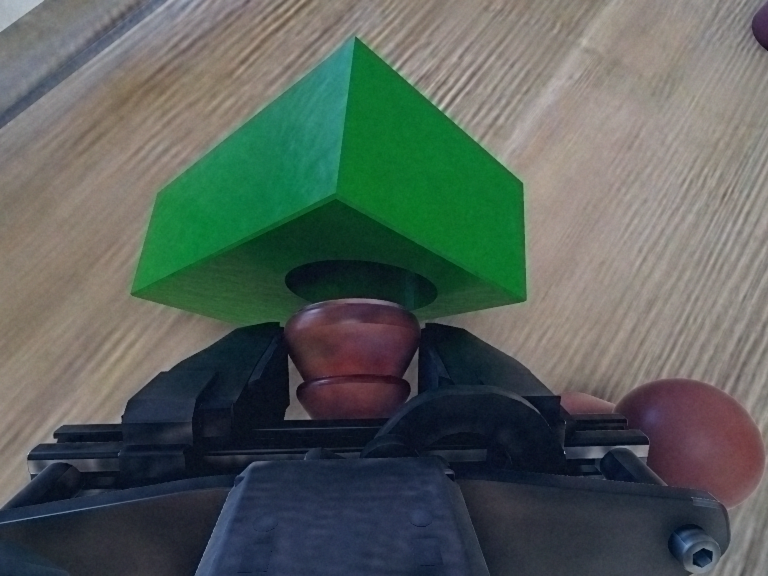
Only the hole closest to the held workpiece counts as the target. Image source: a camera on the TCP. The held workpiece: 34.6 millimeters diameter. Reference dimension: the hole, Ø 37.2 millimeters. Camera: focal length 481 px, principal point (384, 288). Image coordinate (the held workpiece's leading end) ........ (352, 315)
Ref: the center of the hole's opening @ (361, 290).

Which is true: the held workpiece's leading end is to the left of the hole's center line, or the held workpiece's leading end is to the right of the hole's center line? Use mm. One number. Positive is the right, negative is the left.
-2
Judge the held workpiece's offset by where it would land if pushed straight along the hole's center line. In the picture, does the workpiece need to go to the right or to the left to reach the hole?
It needs to go to the right.
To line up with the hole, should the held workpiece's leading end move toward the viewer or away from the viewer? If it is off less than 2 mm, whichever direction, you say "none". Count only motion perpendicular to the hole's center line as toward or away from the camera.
toward
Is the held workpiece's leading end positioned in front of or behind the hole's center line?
behind
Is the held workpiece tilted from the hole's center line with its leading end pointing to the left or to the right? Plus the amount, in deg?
7 degrees left
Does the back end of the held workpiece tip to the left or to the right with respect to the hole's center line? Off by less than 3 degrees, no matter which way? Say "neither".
right
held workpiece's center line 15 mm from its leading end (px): (353, 374)
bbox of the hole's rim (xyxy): [284, 259, 437, 313]
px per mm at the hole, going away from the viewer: 1.4
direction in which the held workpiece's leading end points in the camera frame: [-0.04, -0.94, 0.33]
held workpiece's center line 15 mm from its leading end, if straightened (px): (346, 374)
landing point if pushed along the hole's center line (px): (354, 299)
